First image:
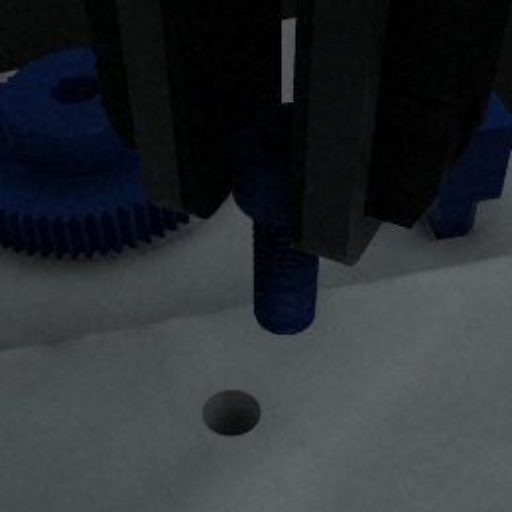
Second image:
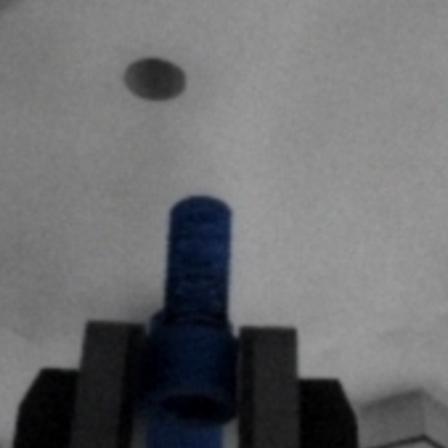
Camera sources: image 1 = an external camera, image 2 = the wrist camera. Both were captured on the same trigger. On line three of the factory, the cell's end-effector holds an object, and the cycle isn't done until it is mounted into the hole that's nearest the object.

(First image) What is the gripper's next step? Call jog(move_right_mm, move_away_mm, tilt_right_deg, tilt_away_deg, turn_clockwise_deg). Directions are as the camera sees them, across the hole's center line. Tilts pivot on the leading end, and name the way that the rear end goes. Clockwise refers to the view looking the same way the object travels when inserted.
jog(-7.9, 2.1, 0, 0, 0)
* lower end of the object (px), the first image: x=284, y=313
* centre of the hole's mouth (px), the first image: x=231, y=412
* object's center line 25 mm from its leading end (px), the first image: x=284, y=161
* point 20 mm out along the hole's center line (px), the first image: x=226, y=324
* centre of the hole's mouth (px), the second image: x=154, y=80
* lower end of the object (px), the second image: x=201, y=211
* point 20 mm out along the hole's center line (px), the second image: x=144, y=192
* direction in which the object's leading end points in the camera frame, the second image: [0.05, -0.87, 0.50]
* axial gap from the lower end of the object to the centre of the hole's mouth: 24 mm
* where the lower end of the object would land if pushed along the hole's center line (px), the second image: x=209, y=74
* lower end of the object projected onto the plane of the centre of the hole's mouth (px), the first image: x=283, y=421
